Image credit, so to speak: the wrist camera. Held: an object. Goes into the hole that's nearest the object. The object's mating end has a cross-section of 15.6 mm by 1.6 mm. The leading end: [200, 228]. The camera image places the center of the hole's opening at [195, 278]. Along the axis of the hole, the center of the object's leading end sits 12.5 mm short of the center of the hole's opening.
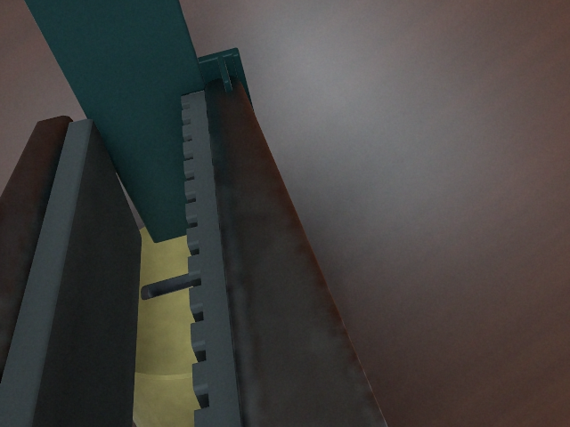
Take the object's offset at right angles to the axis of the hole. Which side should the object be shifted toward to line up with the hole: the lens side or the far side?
the far side
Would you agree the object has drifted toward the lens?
Yes
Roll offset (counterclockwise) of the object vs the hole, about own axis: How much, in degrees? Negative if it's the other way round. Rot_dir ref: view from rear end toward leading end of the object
-0.7
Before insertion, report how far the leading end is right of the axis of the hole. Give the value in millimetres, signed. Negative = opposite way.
3.8
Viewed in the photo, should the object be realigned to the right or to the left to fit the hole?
Left
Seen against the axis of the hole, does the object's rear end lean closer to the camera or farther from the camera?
closer
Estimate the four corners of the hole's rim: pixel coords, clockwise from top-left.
[147, 285], [241, 259], [243, 271], [148, 298]
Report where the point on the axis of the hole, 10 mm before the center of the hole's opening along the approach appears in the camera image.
[178, 236]
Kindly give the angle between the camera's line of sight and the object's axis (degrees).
37.9
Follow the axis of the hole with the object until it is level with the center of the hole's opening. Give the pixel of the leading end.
[220, 282]
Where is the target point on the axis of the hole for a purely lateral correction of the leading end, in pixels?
[174, 225]
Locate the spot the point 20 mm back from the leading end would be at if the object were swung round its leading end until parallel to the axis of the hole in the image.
[162, 124]
